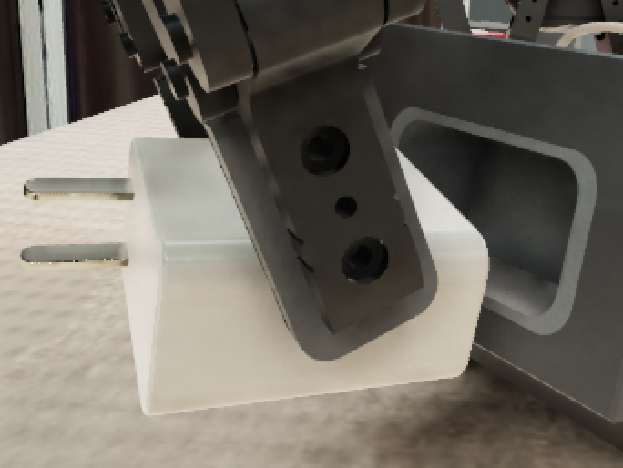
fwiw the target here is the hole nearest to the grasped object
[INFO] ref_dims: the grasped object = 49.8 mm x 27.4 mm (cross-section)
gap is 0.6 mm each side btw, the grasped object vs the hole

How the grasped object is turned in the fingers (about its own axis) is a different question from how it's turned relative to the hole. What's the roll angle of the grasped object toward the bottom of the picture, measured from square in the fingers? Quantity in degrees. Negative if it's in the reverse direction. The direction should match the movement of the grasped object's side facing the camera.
12
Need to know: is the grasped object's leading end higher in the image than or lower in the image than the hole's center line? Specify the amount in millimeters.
Lower, 8.1 mm
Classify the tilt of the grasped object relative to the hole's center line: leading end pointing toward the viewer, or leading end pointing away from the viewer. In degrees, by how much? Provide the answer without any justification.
Toward, 15°
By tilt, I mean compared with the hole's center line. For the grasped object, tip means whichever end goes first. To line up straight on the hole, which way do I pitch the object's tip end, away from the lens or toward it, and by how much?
Away from the lens, 15°
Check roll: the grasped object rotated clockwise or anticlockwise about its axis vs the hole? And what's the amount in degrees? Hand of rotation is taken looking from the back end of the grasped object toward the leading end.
Clockwise, 11°
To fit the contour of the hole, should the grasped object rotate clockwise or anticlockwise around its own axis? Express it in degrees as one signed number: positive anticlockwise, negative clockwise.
11
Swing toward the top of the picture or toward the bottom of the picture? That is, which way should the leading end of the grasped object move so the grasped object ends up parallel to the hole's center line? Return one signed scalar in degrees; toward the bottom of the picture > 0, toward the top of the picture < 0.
3
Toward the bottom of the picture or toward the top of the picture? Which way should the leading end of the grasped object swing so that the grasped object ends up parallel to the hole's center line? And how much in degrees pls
Down, 3°
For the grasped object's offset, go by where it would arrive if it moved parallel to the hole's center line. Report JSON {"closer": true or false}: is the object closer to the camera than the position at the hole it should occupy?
{"closer": false}
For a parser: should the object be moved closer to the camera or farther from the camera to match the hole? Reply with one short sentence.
It should be moved closer to the camera.
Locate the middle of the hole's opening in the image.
(468, 208)
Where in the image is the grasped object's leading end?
(421, 249)
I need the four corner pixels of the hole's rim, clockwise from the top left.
(404, 114), (585, 165), (549, 327), (378, 241)
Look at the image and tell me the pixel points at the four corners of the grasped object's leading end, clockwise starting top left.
(387, 136), (496, 246), (463, 390), (366, 251)
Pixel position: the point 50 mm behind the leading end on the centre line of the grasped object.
(141, 260)
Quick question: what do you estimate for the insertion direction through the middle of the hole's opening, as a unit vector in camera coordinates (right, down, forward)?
[0.72, 0.12, 0.68]
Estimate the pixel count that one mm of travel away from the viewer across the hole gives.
3.5
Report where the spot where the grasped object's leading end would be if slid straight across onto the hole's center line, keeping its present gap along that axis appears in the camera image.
(438, 206)
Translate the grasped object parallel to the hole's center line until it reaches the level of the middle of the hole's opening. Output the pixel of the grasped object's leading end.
(451, 249)
